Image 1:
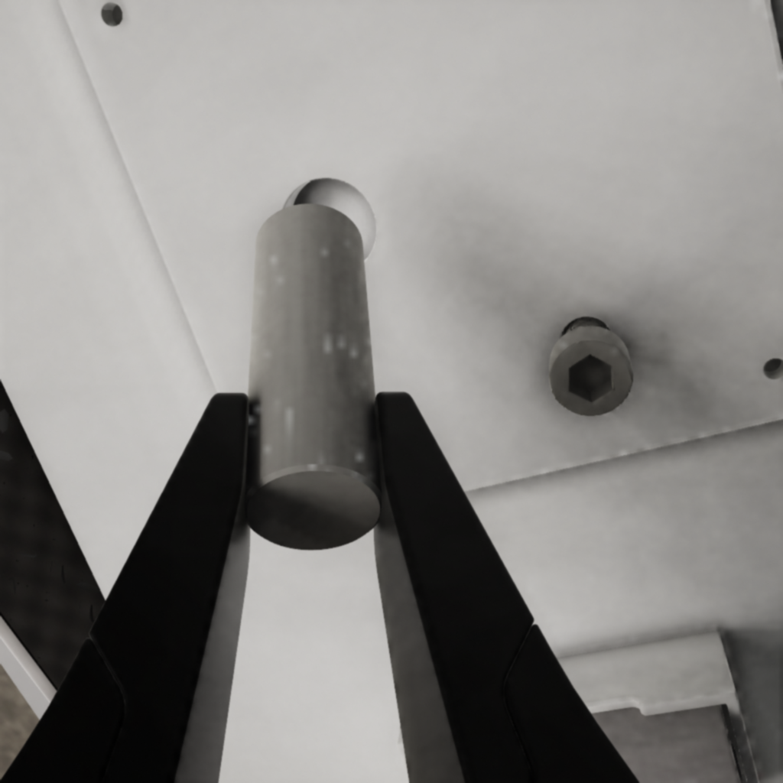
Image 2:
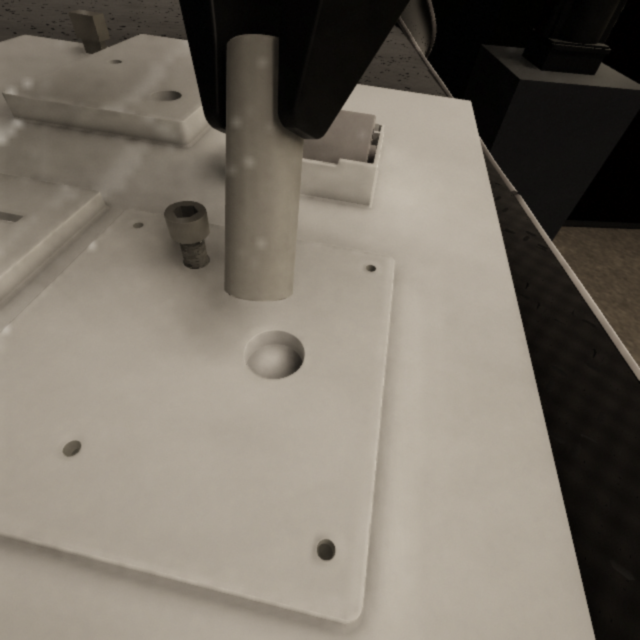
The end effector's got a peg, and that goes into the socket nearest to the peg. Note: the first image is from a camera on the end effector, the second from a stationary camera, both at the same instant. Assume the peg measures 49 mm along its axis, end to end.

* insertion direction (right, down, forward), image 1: [0.17, -0.34, 0.93]
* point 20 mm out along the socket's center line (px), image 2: (272, 305)
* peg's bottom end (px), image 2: (259, 292)
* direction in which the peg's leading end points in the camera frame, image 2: [-0.09, 0.94, 0.32]
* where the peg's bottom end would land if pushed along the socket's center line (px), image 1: (343, 219)
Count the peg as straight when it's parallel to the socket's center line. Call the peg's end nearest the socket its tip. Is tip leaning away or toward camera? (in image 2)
toward
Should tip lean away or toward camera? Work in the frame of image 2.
away
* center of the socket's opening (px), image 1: (328, 228)
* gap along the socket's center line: 24.2 mm
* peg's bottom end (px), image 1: (309, 246)
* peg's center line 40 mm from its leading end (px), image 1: (312, 450)
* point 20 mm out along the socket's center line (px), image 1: (298, 250)
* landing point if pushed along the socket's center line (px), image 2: (263, 352)
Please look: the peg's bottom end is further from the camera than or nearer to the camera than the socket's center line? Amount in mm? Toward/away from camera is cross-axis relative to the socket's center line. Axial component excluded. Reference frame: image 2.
further, 0.5 mm
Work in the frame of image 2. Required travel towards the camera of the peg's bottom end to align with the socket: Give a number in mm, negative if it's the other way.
0.5
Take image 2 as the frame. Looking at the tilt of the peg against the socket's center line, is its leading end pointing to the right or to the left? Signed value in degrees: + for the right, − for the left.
-5
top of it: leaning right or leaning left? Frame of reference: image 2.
right
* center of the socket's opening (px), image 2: (274, 353)
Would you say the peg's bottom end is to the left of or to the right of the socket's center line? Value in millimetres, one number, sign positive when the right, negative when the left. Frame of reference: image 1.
2.8
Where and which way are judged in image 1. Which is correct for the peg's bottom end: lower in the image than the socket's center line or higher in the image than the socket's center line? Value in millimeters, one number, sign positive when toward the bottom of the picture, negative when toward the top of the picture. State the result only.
-1.5
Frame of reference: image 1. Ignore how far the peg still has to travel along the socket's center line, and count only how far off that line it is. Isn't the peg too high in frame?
Yes
